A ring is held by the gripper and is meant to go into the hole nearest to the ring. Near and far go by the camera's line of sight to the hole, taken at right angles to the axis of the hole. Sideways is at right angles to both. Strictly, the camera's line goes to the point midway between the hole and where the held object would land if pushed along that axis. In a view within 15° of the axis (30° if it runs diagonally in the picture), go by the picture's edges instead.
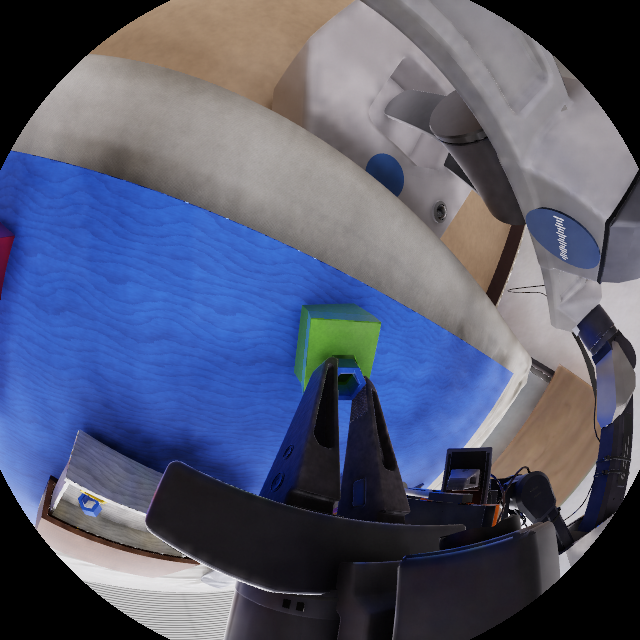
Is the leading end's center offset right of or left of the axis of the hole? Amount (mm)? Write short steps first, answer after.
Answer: Leading end at [340, 374], hole at [341, 372]
Gap along the axis ≈ 2.1 mm
Pushed straight in, it lands at [340, 372]
Its miss has a component of 1.2 px left
Scale that way ≈ 1.75 px/mm
Offset = 1.2 / 1.75 = 0.7 mm
=> 0.7 mm left

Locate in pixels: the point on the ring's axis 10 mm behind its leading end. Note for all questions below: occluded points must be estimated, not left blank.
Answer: [345, 382]

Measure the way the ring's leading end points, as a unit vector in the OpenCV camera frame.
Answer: [-0.15, -0.24, 0.96]

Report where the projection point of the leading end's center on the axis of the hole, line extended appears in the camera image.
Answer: [342, 374]
